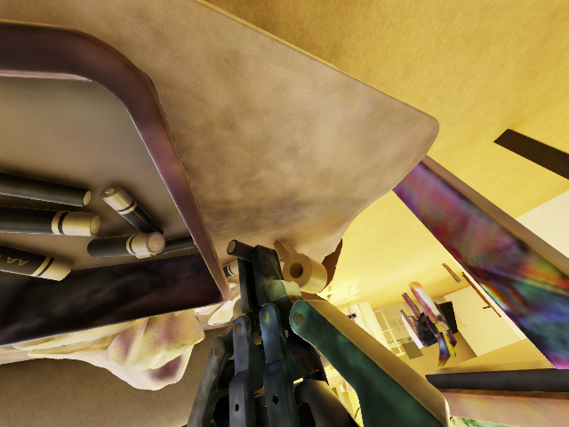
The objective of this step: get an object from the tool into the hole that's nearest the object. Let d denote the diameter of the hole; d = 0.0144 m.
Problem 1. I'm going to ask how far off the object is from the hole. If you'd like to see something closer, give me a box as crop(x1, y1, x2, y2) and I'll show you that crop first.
crop(220, 210, 320, 310)
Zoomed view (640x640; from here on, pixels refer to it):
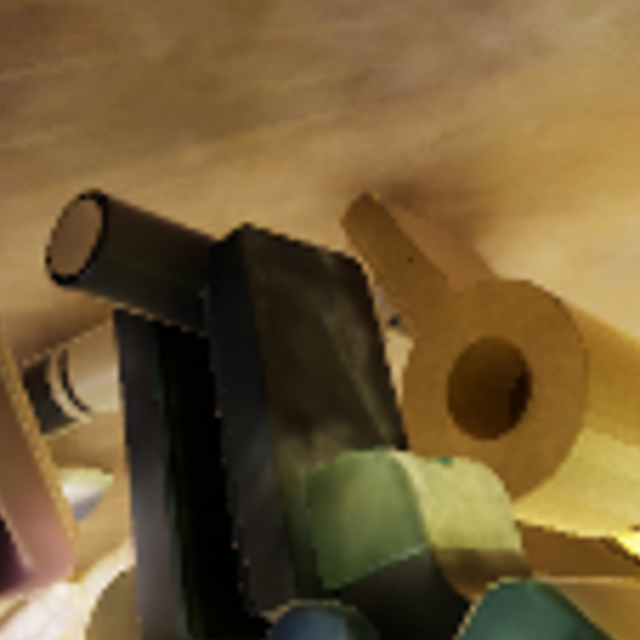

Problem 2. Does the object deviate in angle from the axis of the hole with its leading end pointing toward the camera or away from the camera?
toward

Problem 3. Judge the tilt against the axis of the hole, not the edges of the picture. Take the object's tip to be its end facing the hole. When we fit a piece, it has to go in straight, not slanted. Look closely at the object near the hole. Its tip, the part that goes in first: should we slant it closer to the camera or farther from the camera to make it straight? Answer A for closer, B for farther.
B

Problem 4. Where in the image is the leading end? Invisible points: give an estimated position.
(364, 342)

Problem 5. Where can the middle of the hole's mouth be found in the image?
(487, 387)

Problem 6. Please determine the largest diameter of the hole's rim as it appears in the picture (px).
106

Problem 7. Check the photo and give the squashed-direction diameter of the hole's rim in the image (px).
84

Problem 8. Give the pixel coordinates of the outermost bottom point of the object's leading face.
(350, 383)

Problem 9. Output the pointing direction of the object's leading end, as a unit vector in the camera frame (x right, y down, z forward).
[0.63, 0.42, 0.66]

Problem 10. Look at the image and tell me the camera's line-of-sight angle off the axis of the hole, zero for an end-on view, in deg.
35

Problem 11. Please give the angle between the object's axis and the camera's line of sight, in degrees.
44

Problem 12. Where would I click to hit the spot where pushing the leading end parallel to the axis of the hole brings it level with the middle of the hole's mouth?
(486, 389)

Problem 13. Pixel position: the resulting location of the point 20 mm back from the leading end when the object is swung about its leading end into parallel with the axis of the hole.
(256, 301)
